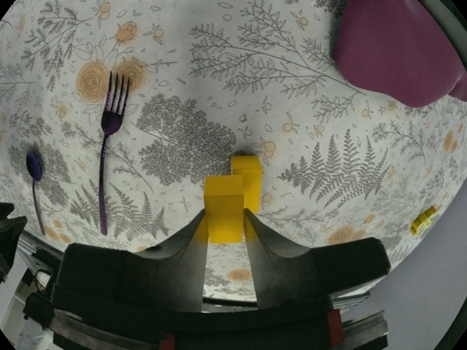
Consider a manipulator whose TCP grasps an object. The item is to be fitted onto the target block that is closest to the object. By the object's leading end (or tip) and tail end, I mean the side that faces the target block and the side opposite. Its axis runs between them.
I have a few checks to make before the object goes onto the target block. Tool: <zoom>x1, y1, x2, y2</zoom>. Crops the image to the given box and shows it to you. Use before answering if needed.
<zoom>140, 100, 300, 260</zoom>
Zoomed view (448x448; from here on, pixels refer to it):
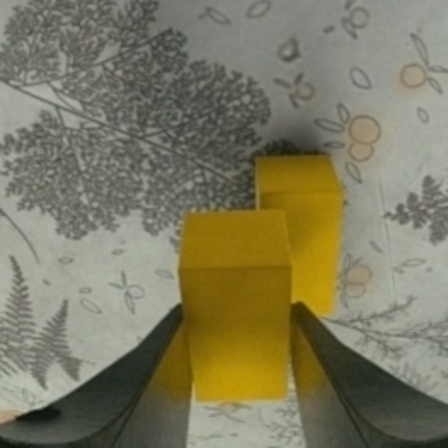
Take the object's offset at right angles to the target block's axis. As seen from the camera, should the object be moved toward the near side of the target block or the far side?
far
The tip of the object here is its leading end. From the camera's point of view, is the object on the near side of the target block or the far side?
The near side.
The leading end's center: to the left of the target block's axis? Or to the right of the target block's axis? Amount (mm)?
19 mm left
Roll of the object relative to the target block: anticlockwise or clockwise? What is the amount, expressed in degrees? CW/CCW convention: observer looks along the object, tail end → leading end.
0.0°
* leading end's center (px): (237, 282)
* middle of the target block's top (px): (299, 260)
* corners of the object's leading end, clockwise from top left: (184, 211), (283, 207), (281, 340), (198, 343)
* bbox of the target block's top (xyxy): [258, 189, 345, 320]
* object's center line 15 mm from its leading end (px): (237, 318)
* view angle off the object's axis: 40.1°
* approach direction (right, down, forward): [-0.05, -0.52, 0.86]
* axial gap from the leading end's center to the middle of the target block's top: 13 mm
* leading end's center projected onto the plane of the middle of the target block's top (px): (236, 255)
